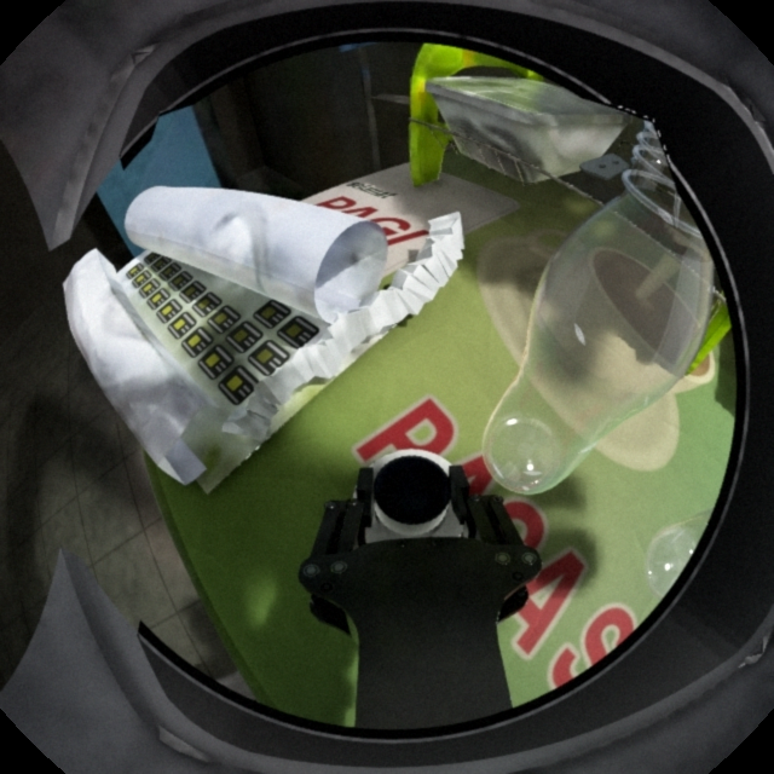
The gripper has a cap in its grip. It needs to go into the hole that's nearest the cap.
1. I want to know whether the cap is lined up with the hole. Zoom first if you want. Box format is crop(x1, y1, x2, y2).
crop(310, 420, 470, 580)
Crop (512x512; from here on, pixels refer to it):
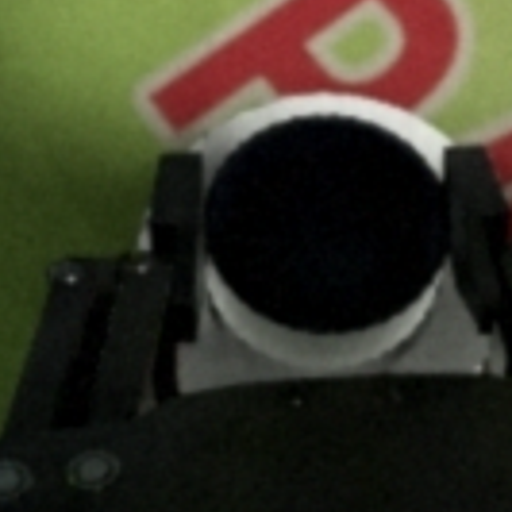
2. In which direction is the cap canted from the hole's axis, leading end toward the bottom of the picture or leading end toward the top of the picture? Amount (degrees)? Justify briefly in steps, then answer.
Leading end at (321, 264)
10 mm back along its center line: (324, 240)
If it were straight, that would be at (321, 251)
The difference has a component of 10.8 px toward the top of the picture
At about 5.77 px/mm, that's 10.8 / 5.77 = 1.9 mm
Its rear end leans asin(1.9 / 10) = 11° that way, so its leading end points toward the bottom of the picture
Answer: 11 deg down
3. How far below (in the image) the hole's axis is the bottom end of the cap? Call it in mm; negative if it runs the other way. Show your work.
Leading end at (321, 264), hole at (322, 266)
Gap along the axis ≈ 5.9 mm
Pushed straight in, it lands at (321, 271)
Its miss has a component of 4.4 px toward the bottom of the picture
Scale that way ≈ 5.35 px/mm
Offset = 4.4 / 5.35 = 0.8 mm
Answer: +0.8
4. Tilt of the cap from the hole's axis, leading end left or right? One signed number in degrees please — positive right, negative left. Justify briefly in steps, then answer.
Leading end at (321, 264)
10 mm back along its center line: (324, 240)
If it were straight, that would be at (321, 251)
The difference has a component of 3.2 px right
At about 6.03 px/mm, that's 3.2 / 6.03 = 0.5 mm
Its rear end leans asin(0.5 / 10) = 3° that way, so its leading end points left
Answer: -3
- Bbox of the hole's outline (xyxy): [201, 153, 443, 385]
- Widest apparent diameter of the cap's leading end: 225 px
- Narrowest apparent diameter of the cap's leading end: 202 px
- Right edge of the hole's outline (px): (444, 261)
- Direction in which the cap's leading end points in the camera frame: [0.01, 0.68, 0.74]
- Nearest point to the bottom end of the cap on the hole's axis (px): (322, 259)
